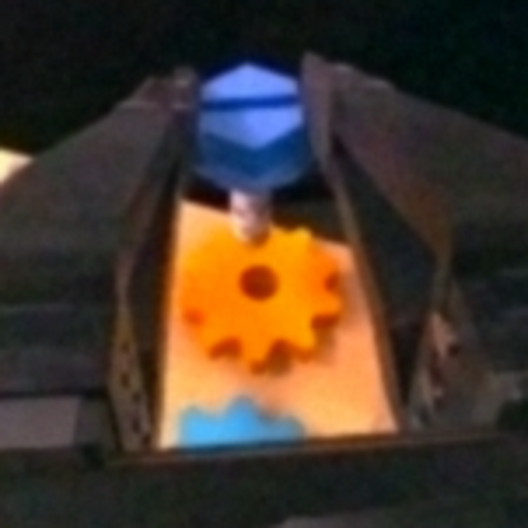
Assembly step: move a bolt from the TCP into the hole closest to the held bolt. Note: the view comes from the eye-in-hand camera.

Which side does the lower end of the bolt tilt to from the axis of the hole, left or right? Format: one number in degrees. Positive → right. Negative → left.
-1
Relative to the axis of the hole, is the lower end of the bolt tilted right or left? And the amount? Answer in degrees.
1° left
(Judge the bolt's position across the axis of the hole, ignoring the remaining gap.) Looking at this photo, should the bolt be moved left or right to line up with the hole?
It should be moved right.
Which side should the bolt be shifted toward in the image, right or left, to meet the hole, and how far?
Right, 2 mm
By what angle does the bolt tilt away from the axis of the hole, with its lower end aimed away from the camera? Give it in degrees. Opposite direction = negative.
7
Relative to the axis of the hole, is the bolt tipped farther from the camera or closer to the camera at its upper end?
Closer
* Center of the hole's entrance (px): [259, 281]
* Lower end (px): [251, 234]
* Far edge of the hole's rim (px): [258, 264]
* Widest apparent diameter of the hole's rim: 41 px
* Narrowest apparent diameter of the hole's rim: 35 px
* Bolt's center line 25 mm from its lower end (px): [251, 186]
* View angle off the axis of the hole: 34°
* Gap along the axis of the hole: 25 mm
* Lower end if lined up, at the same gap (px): [257, 234]
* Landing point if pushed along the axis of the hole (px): [253, 282]
